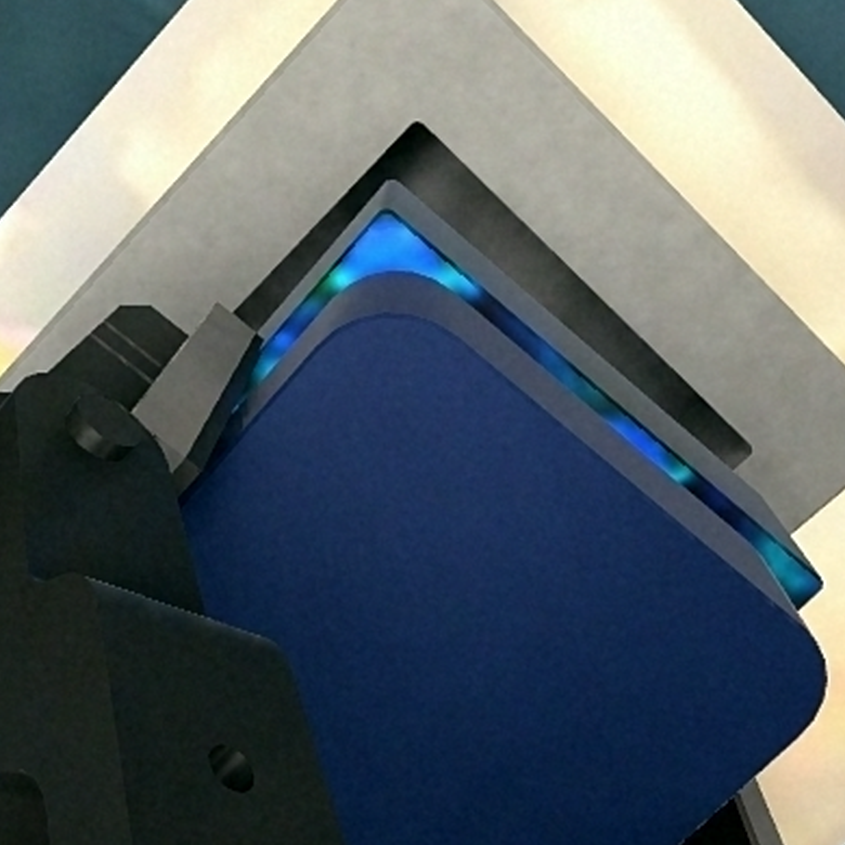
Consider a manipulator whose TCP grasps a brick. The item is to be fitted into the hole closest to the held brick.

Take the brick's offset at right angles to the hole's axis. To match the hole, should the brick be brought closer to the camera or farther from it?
Closer
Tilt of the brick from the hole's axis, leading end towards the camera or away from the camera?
Away
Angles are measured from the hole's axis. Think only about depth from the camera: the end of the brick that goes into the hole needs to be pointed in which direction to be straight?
Toward the camera
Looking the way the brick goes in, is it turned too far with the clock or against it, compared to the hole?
Against it
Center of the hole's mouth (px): [424, 455]
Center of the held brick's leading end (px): [419, 520]
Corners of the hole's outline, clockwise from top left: [417, 117], [756, 450], [430, 734], [91, 461]
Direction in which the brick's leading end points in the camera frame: [-0.02, -0.29, 0.96]
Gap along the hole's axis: 1.26 cm
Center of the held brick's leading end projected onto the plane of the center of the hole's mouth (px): [420, 479]
